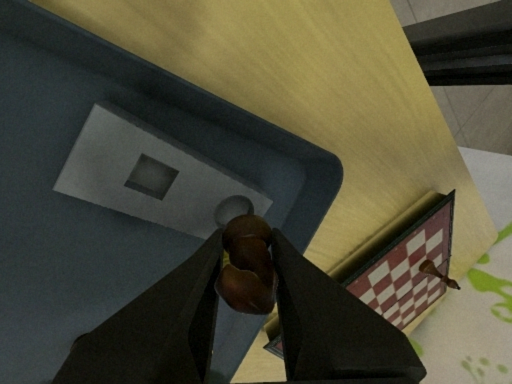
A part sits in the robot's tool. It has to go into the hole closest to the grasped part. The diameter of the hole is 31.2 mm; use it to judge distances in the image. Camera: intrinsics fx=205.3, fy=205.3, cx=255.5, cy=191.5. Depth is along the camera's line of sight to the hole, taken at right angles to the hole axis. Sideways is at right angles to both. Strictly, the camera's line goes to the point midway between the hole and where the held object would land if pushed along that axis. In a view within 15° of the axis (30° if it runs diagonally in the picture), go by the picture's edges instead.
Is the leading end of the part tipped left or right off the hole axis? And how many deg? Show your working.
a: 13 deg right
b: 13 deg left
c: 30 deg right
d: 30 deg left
Leading end at [246, 232]
30 mm back along its center line: [254, 276]
If it were straight, that would be at [268, 270]
The difference has a component of 15.1 px left
At about 2.21 px/mm, that's 15.1 / 2.21 = 6.8 mm
Its tail end leans asin(6.8 / 30) = 13° that way, so its leading end points right
Final answer: a
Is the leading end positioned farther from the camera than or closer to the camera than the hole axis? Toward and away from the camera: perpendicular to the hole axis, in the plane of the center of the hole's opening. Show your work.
Leading end at [246, 232], hole at [234, 214]
Gap along the axis ≈ 33.9 mm
Pushed straight in, it lands at [230, 205]
Its miss has a component of 9.2 px closer to the camera
Scale that way ≈ 1.14 px/mm
Offset = 9.2 / 1.14 = 8.1 mm
Final answer: closer
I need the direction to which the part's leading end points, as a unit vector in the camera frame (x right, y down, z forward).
[-0.16, -0.50, 0.85]
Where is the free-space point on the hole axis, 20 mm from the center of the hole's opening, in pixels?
[243, 229]
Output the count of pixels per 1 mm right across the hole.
1.4
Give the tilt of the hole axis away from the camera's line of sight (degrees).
35 deg
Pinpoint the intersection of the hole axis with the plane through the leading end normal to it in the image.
[250, 242]
